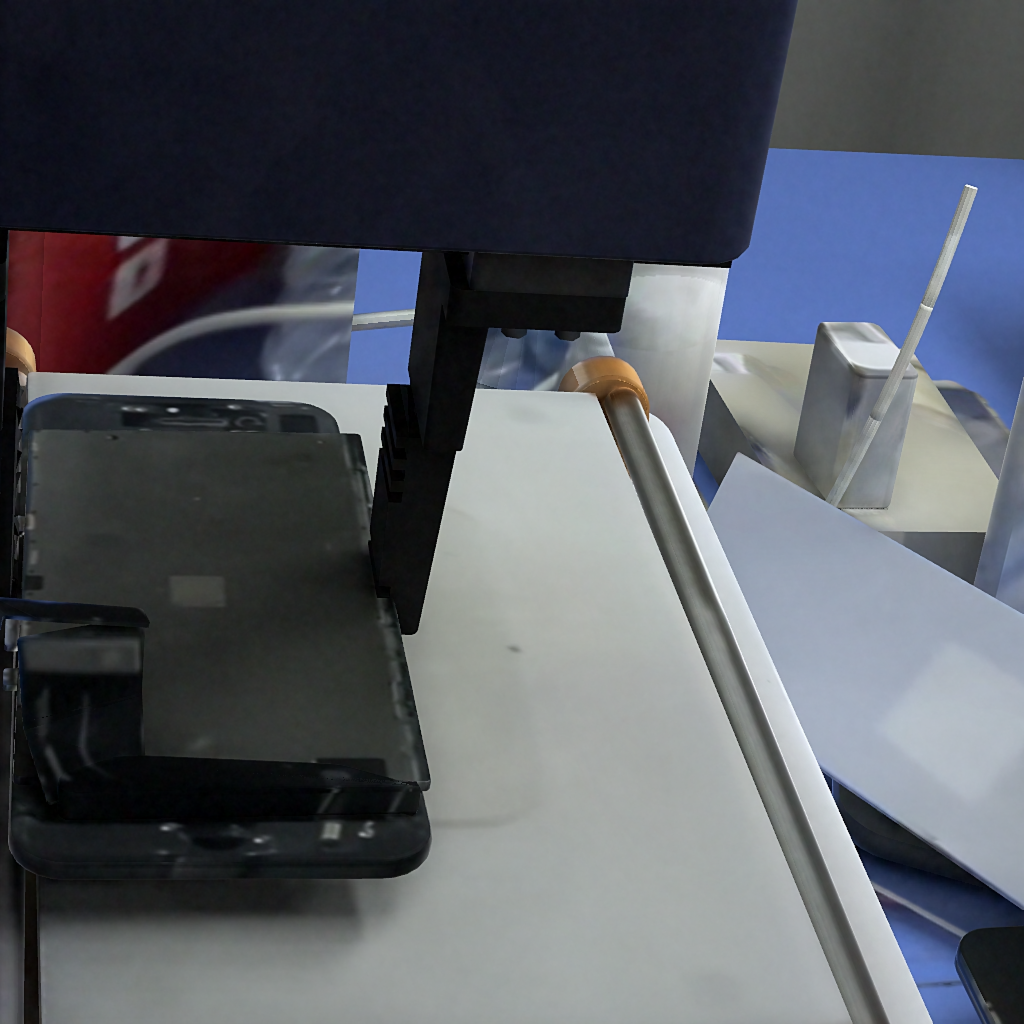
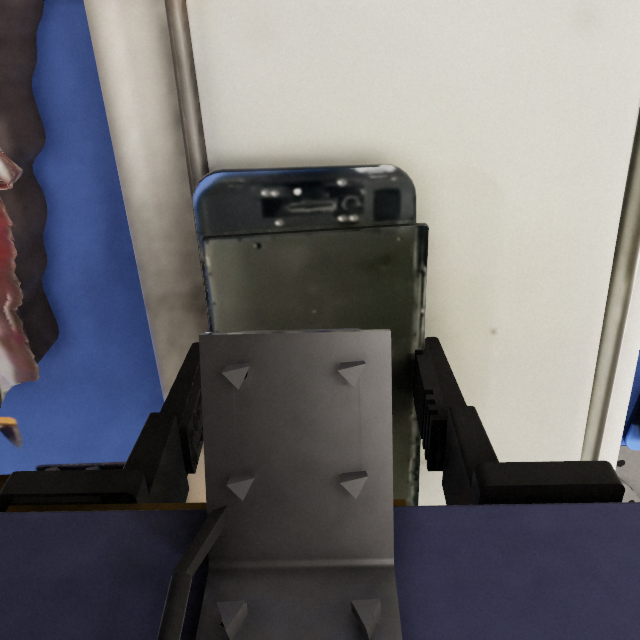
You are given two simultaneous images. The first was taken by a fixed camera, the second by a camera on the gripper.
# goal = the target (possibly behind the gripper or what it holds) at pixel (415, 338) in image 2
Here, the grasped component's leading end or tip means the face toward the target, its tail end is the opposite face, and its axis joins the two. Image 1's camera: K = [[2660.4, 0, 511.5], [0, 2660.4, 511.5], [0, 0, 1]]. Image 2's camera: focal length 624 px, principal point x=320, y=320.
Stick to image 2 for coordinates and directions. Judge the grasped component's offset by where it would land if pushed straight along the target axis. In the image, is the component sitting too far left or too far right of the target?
Left
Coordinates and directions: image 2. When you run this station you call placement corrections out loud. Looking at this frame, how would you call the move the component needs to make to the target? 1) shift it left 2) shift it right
2
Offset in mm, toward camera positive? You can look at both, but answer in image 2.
-5.7 mm
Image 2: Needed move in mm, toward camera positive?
5.7 mm
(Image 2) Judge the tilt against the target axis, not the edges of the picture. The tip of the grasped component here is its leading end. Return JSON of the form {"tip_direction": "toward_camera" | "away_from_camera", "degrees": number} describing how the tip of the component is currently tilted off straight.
{"tip_direction": "toward_camera", "degrees": 2}
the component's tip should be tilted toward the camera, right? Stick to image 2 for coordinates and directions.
no
